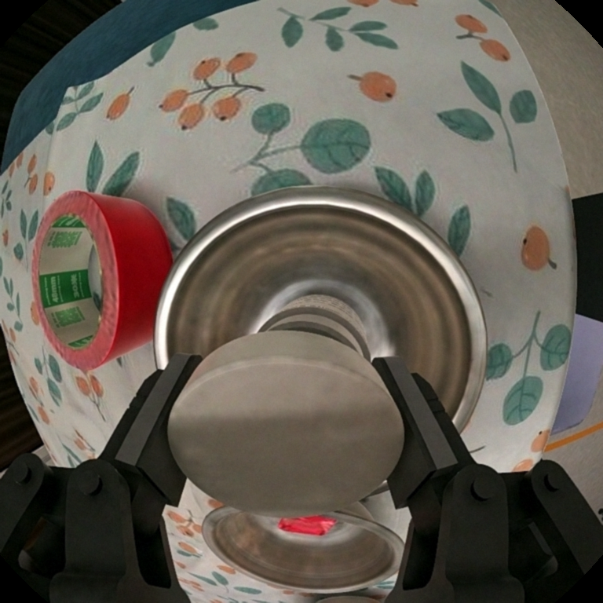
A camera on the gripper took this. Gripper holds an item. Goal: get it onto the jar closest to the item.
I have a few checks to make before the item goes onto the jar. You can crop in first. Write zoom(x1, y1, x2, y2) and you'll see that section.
zoom(160, 200, 510, 550)
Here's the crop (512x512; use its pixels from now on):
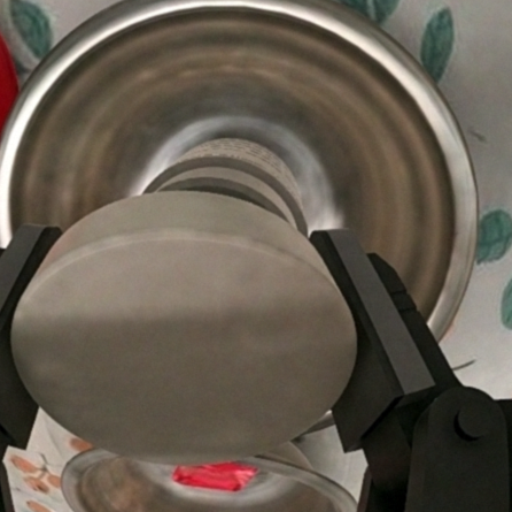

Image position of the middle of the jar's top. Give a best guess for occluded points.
(209, 266)

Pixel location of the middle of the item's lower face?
(184, 331)

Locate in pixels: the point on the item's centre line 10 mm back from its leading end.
(183, 374)

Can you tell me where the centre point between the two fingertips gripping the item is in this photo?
(185, 275)

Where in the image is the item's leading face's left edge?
(35, 290)

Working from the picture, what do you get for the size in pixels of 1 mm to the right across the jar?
4.3

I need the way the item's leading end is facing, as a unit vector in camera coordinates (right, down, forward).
[-0.03, -0.27, 0.96]

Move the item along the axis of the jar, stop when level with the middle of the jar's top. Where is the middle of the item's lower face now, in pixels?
(211, 259)

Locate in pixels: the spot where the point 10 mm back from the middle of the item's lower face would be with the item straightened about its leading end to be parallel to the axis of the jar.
(169, 368)

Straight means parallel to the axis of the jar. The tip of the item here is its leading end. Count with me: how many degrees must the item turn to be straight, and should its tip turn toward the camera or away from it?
3 degrees, away from the camera.

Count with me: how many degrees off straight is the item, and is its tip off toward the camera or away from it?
3 degrees, toward the camera.

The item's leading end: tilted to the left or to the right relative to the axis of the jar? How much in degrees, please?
left, 13°

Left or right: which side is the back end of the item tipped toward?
Right

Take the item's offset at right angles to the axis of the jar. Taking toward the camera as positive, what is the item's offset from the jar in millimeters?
2 mm
